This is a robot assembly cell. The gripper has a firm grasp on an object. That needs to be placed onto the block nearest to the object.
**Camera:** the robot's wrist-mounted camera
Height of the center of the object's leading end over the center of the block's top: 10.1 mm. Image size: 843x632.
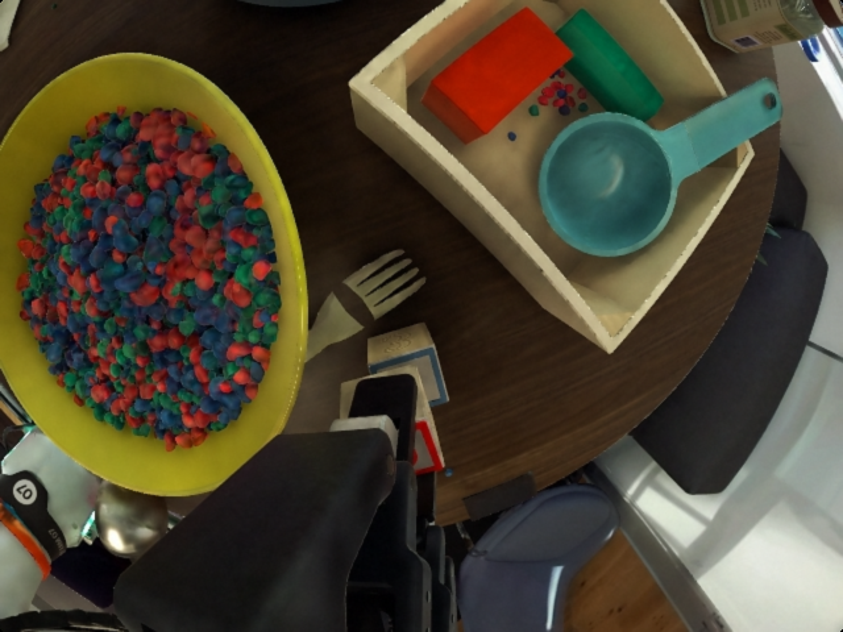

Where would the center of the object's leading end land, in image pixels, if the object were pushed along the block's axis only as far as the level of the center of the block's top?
(387, 387)
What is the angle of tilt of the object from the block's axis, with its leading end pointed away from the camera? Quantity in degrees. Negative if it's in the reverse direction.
-12
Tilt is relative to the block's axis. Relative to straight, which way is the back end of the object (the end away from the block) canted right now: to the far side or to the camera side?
Far side
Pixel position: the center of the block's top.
(409, 385)
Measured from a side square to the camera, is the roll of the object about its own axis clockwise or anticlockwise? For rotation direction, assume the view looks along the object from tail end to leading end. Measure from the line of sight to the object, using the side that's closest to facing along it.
anticlockwise
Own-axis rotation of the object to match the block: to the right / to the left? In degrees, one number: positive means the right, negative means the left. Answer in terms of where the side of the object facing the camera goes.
1
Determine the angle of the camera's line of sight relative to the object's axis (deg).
43
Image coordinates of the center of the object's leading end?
(388, 399)
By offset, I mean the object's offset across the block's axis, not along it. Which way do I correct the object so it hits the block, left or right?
right
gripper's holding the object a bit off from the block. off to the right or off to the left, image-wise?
to the left
